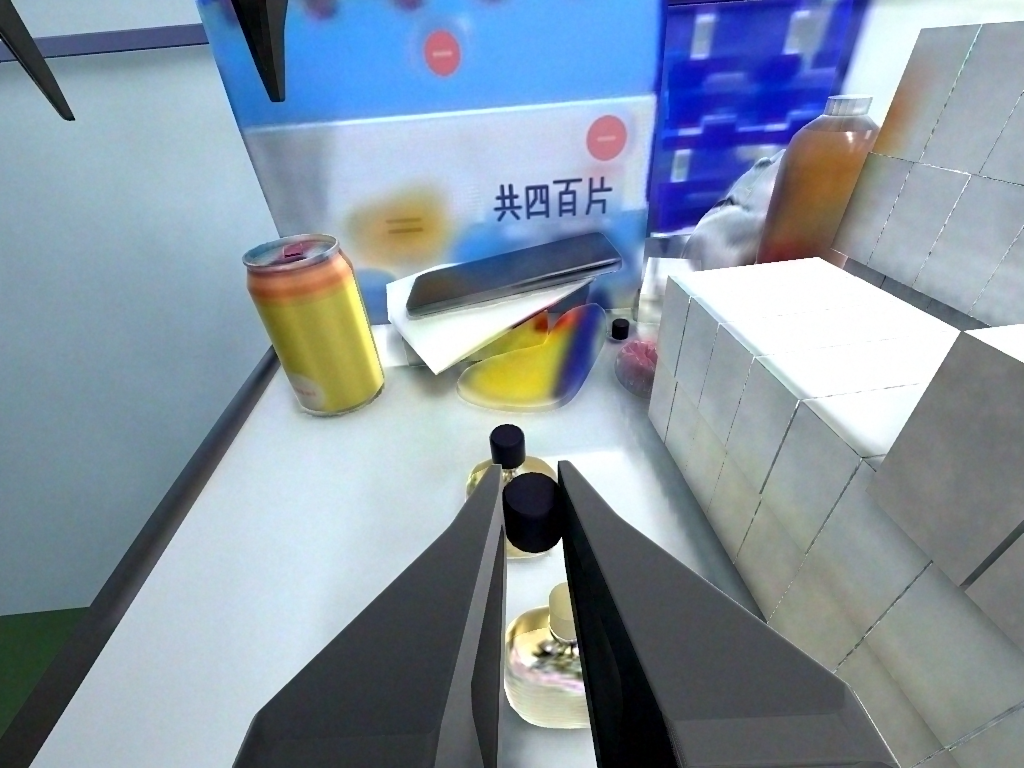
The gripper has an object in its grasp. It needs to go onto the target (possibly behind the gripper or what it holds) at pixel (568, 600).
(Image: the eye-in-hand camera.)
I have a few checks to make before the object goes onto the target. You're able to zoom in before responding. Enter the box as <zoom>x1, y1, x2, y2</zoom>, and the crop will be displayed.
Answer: <zoom>440, 450, 660, 670</zoom>
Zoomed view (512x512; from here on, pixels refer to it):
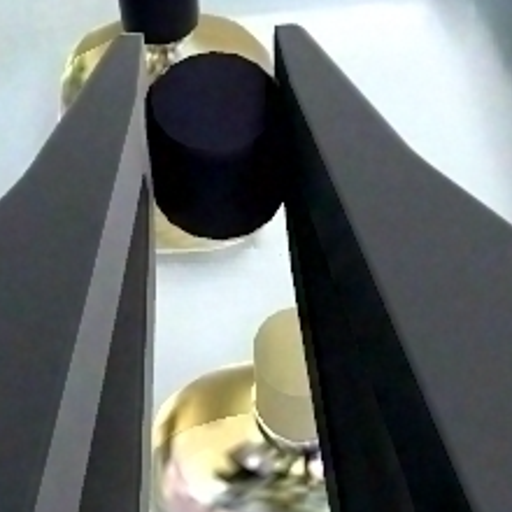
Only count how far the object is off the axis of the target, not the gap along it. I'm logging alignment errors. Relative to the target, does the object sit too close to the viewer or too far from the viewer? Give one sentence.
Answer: It sits too far from the viewer.
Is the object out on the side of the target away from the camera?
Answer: Yes
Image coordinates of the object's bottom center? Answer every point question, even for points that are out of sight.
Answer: (219, 182)
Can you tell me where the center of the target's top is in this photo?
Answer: (298, 350)
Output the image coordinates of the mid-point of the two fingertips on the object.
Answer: (210, 70)
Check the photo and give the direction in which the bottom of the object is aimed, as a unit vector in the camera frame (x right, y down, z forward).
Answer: [0.07, 0.81, 0.58]
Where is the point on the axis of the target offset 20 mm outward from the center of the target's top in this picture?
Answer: (299, 260)
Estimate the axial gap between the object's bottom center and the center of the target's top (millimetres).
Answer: 32
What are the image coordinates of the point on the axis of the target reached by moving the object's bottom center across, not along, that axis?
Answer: (299, 200)
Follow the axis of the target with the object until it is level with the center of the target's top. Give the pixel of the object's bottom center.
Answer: (229, 332)
